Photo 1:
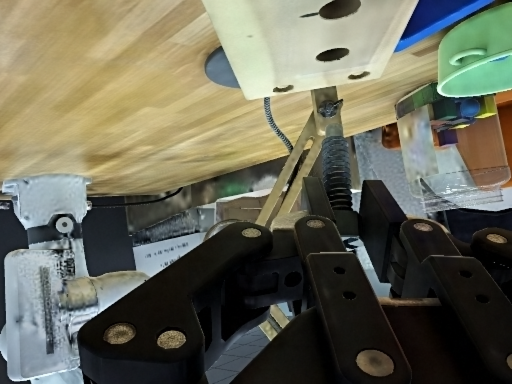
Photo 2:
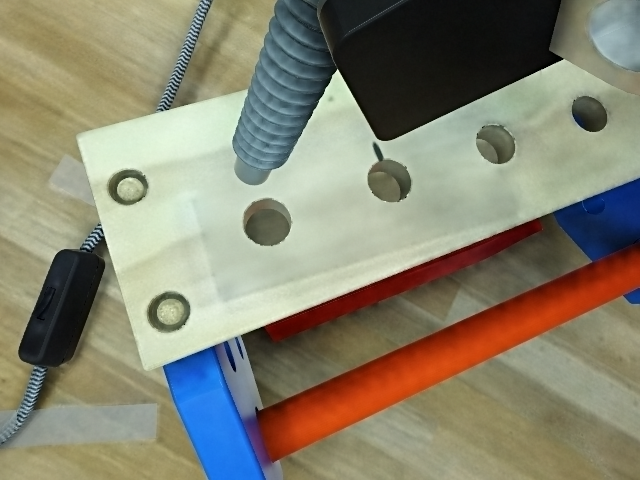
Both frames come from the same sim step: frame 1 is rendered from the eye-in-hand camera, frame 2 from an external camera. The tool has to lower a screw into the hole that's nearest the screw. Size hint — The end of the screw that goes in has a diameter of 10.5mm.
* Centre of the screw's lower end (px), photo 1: (333, 127)
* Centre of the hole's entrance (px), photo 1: (332, 55)
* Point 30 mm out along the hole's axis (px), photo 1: (343, 124)
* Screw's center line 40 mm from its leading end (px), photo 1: (338, 215)
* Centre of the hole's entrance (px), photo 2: (267, 221)
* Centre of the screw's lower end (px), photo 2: (250, 171)
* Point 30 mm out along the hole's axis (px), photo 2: (266, 186)
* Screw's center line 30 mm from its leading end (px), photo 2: (301, 54)
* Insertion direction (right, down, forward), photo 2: [-0.13, 0.20, 0.97]
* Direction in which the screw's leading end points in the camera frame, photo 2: [-0.40, 0.41, 0.82]
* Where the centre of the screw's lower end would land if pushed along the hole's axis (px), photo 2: (256, 211)
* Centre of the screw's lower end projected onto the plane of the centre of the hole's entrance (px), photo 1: (323, 58)

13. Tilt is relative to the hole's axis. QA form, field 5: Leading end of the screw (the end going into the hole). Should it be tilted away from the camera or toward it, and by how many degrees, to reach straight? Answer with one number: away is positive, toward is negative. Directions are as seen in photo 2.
12°

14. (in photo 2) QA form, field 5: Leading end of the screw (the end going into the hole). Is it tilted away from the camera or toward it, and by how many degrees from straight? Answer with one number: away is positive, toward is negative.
-12°

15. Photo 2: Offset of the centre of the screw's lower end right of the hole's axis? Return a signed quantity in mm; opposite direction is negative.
-3

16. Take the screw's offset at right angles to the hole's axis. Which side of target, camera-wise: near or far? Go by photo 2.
Far.

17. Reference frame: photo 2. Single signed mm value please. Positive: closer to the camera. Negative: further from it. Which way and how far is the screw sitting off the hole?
-3

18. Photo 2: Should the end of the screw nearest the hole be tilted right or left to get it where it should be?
right

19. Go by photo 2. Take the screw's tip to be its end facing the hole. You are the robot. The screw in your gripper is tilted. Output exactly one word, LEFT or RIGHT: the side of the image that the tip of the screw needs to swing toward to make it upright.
RIGHT

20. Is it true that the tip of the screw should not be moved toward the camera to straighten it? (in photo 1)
No

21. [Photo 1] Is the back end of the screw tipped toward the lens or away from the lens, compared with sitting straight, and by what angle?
Toward the lens, 21°
